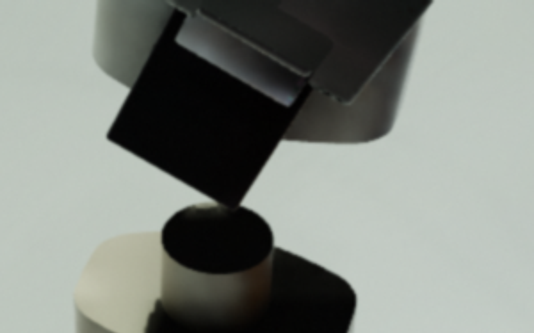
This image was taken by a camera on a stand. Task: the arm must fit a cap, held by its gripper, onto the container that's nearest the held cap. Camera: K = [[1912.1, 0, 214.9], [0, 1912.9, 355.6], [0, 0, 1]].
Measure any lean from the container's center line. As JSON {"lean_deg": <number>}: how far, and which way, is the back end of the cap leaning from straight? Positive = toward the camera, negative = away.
{"lean_deg": 2}

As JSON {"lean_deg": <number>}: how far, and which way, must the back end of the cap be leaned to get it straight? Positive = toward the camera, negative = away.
{"lean_deg": -2}

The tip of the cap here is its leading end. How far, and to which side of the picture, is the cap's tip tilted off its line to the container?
6° to the left

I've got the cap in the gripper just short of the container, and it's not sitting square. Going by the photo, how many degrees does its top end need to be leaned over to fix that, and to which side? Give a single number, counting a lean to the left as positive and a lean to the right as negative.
6°

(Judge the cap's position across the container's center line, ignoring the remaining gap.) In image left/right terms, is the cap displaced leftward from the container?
No

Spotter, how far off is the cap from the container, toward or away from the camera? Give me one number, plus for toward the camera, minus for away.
+3 mm
